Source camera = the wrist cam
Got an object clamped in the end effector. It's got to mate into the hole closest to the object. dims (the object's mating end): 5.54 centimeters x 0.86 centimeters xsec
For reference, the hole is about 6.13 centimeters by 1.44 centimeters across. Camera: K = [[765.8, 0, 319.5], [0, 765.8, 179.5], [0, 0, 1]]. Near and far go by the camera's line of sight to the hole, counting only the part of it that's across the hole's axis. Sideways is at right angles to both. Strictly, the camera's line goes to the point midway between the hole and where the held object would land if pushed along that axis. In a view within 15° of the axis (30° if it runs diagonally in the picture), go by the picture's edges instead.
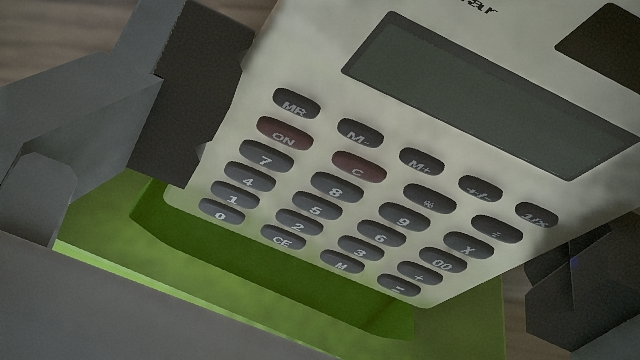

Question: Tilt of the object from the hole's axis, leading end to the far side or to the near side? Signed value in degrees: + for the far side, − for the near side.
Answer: 14

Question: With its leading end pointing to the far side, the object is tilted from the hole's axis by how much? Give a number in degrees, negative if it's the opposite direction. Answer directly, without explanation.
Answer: 14
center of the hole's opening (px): (283, 262)
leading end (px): (299, 244)
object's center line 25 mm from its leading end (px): (360, 196)
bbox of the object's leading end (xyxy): [164, 178, 418, 304]
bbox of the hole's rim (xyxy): [128, 175, 413, 339]
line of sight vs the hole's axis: 42°
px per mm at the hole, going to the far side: 3.9
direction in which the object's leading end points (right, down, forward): [-0.41, 0.38, 0.83]
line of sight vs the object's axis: 30°
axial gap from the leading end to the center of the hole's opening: 6.6 mm
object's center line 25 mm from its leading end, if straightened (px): (372, 169)
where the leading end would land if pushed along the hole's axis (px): (282, 262)
